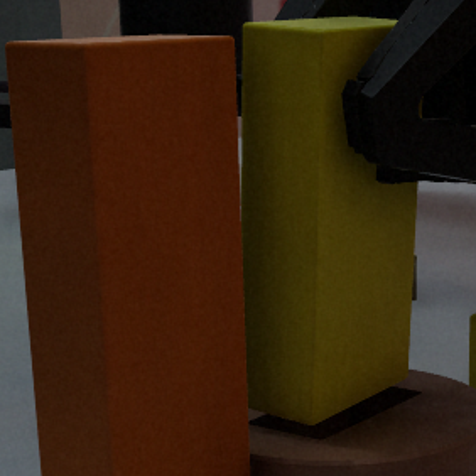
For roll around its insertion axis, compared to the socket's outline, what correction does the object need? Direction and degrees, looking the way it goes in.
Clockwise 1.8°

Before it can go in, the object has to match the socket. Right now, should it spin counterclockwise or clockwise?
clockwise

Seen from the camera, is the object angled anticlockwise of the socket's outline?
Yes

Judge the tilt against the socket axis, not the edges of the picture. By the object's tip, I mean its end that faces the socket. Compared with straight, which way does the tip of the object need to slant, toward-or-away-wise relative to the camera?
Toward the camera

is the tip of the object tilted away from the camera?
yes

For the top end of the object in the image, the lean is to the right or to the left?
right

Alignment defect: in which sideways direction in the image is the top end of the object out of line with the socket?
Right

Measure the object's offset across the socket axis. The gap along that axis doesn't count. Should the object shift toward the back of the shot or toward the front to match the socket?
Toward the back

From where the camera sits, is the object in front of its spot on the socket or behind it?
in front

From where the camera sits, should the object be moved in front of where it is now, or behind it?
behind

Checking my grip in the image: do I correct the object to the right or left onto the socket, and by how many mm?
Right, 2 mm
